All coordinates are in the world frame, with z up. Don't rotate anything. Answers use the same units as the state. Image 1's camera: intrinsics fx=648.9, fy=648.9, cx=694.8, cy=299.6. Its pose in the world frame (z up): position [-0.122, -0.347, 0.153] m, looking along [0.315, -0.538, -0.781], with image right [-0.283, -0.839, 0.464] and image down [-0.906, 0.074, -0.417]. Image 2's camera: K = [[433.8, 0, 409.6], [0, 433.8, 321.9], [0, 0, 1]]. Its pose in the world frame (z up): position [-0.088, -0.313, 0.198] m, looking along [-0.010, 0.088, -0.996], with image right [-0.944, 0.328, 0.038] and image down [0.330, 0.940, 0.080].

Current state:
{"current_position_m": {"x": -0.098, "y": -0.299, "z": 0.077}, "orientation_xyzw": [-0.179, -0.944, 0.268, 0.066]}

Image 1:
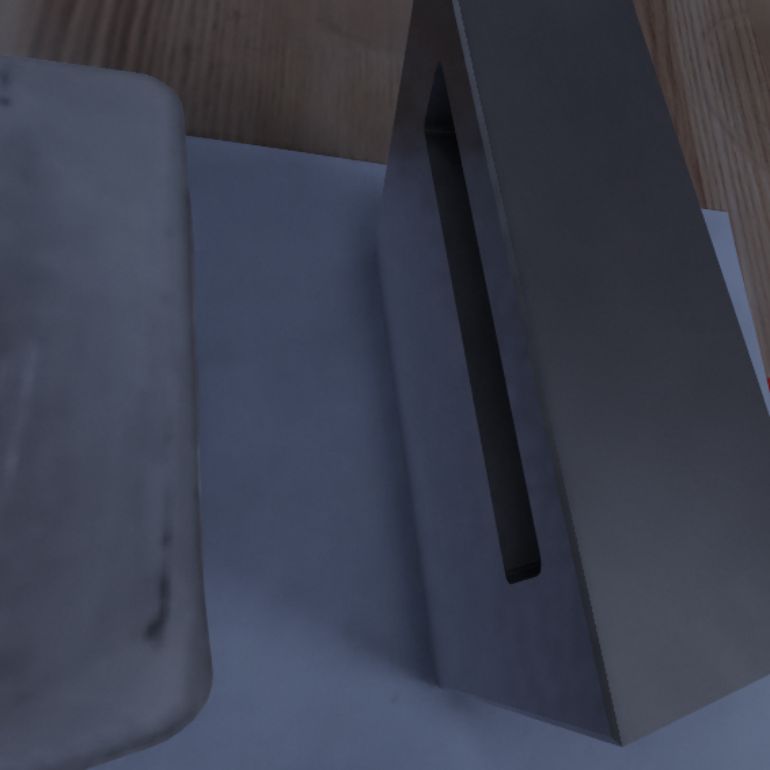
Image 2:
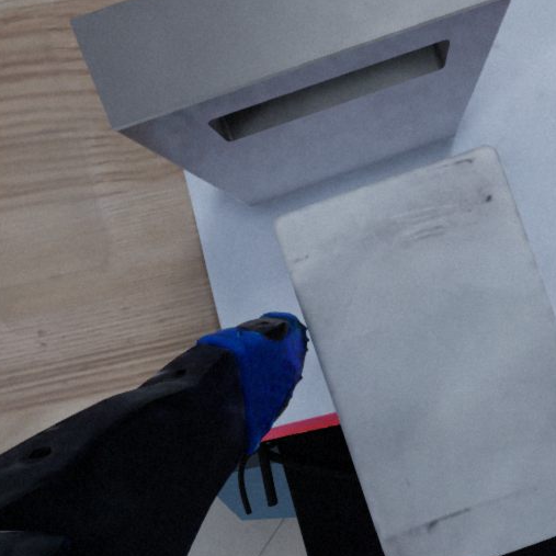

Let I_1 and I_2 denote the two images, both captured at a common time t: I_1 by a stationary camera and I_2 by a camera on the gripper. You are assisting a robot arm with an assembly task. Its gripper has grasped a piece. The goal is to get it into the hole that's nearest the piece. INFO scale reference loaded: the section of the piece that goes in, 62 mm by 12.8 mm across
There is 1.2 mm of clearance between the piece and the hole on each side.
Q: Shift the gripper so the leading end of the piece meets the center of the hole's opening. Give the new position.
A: {"x": -0.093, "y": -0.326, "z": 0.077}
